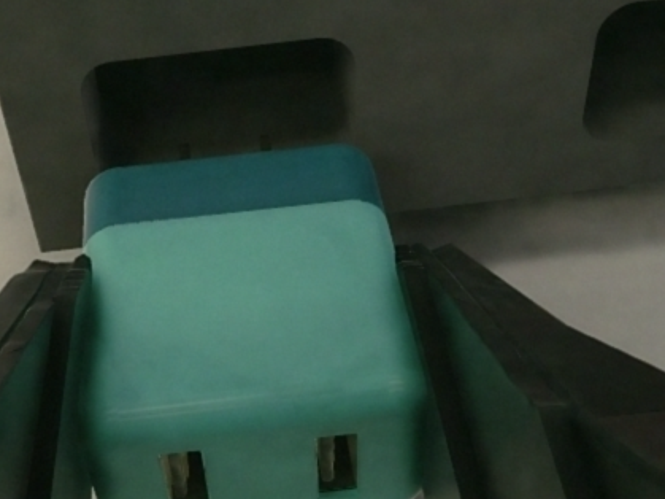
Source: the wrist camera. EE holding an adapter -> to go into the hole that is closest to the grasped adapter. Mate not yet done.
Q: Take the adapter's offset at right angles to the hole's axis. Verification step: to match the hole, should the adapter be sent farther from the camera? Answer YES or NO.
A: NO
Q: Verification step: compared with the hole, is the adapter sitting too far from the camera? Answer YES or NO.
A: YES
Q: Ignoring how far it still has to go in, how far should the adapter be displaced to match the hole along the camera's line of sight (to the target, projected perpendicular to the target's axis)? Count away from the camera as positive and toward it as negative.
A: -4 mm
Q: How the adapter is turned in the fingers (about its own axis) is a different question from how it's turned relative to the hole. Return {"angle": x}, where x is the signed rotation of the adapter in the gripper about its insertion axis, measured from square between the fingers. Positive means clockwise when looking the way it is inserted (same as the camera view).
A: {"angle": -2}
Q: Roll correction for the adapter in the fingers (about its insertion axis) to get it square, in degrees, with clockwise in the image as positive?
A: 2°
